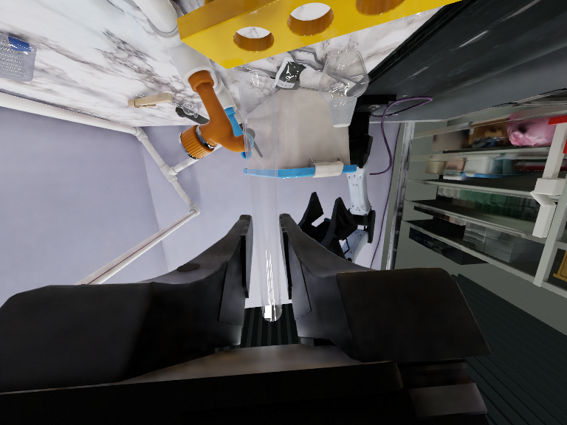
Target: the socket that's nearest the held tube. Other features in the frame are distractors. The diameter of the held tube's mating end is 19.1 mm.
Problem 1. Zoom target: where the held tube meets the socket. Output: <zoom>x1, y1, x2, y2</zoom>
<zoom>110, 0, 330, 220</zoom>
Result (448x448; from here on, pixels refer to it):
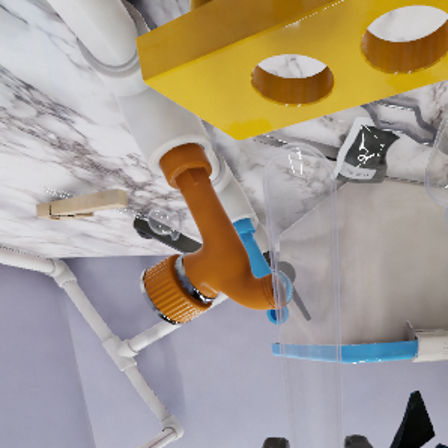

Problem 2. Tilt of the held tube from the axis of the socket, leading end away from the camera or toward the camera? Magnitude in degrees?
Toward, 15 deg

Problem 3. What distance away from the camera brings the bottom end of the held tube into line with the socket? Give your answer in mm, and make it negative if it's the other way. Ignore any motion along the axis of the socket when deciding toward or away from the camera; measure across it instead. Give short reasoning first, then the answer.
Leading end at (297, 142), socket at (293, 83)
Gap along the axis ≈ 18.3 mm
Pushed straight in, it lands at (291, 57)
Its miss has a component of 26.0 px toward the camera
Scale that way ≈ 2.5 px/mm
Offset = 26.0 / 2.5 = 10.4 mm
So: 10.4

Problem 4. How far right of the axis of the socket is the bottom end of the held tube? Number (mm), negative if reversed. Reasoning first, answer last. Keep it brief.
Leading end at (297, 142), socket at (293, 83)
Gap along the axis ≈ 18.3 mm
Pushed straight in, it lands at (291, 57)
Its miss has a component of 0.6 px left
Scale that way ≈ 3.91 px/mm
Offset = 0.6 / 3.91 = 0.2 mm
So: -0.2

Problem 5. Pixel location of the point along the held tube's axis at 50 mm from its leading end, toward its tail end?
(309, 336)

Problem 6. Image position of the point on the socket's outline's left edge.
(251, 82)

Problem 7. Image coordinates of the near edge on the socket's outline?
(291, 55)

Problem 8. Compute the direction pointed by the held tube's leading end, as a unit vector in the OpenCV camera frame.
[-0.01, -0.88, -0.48]

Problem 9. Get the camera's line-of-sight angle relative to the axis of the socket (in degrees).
63 deg

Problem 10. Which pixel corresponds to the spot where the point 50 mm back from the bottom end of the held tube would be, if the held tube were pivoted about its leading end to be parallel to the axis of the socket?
(310, 342)

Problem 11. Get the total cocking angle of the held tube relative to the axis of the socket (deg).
15 deg

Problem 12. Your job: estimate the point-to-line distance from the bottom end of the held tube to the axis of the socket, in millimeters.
10.4 mm
